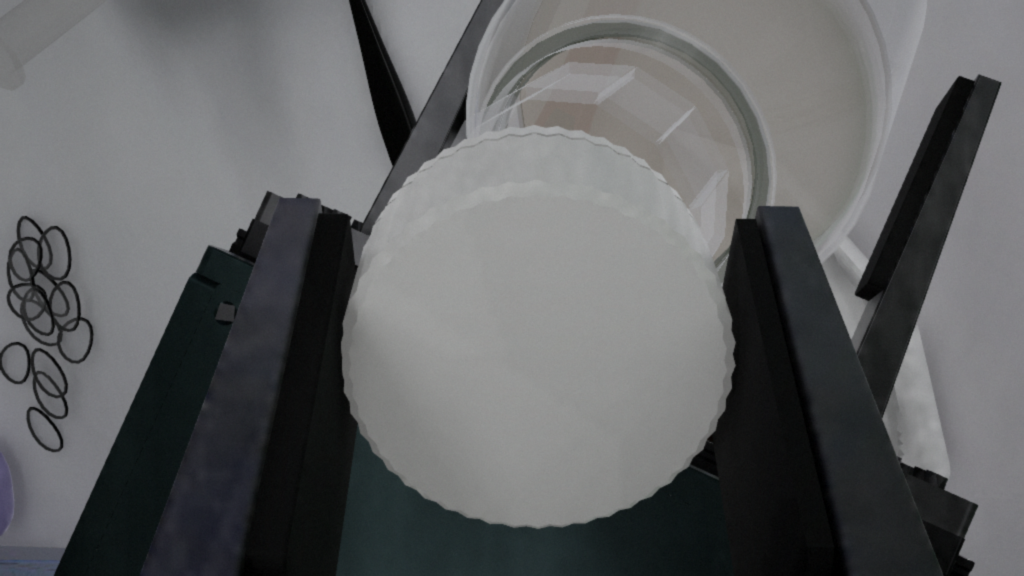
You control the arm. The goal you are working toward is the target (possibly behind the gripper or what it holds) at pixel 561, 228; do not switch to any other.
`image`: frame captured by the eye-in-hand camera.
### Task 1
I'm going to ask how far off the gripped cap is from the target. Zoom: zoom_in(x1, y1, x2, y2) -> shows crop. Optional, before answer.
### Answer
zoom_in(240, 10, 800, 570)
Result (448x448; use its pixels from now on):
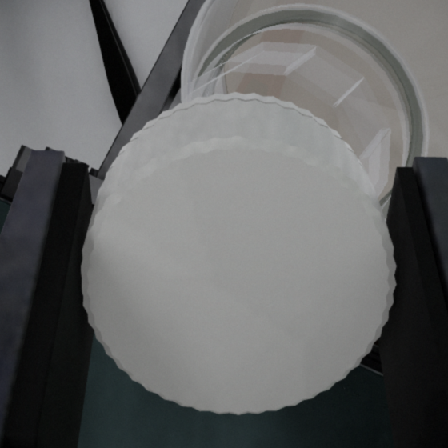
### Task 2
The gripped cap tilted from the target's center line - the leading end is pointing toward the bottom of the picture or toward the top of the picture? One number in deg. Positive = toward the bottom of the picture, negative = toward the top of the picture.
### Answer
-2
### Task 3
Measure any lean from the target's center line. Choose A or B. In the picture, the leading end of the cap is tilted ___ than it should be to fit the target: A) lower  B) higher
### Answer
B
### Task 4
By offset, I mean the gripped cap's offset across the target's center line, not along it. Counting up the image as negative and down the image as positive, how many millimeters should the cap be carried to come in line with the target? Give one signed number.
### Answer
-4.8 mm
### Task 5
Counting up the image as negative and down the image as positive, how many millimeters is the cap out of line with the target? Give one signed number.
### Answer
+4.8 mm
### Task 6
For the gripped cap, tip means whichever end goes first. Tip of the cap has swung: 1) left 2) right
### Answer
1
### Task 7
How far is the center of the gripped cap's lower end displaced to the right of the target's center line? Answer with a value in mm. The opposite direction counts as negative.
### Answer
-0.3
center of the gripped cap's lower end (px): [236, 224]
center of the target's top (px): [257, 174]
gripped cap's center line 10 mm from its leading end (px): [237, 257]
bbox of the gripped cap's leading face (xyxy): [98, 90, 374, 342]
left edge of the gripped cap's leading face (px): [98, 225]
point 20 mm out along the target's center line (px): [204, 225]
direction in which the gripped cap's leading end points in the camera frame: [0.01, -0.42, 0.91]
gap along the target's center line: 7.8 mm
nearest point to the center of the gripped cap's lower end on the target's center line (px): [238, 192]
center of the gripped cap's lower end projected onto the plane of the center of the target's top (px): [254, 205]
